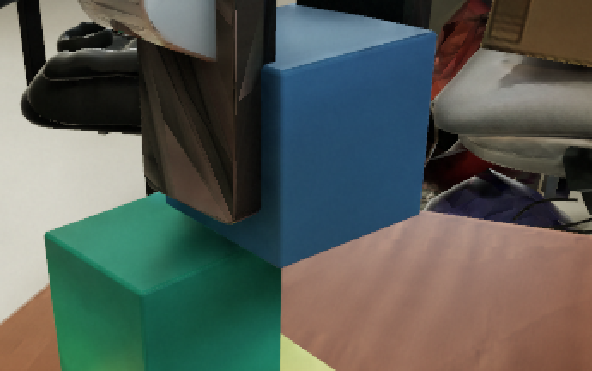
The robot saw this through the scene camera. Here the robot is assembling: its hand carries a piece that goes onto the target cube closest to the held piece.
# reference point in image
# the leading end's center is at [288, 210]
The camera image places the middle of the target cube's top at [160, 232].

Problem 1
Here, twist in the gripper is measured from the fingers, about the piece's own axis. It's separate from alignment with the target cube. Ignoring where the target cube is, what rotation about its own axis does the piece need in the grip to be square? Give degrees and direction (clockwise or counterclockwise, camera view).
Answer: 6° counterclockwise
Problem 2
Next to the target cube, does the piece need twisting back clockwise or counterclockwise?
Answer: counterclockwise
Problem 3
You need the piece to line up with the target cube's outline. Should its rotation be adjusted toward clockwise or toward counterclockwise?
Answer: It should be adjusted toward counterclockwise.
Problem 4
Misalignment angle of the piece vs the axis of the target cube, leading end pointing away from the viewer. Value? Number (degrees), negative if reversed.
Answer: 0
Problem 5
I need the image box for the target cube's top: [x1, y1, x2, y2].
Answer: [40, 184, 285, 294]
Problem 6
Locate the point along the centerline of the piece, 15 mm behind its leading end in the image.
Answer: [290, 122]
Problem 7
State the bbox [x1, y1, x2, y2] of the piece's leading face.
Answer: [164, 162, 421, 271]
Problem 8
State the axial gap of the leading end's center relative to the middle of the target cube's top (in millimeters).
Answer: 3.0
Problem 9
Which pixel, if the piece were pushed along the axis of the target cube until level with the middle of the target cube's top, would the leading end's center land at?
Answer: [288, 226]
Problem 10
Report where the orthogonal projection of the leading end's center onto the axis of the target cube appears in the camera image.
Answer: [159, 216]
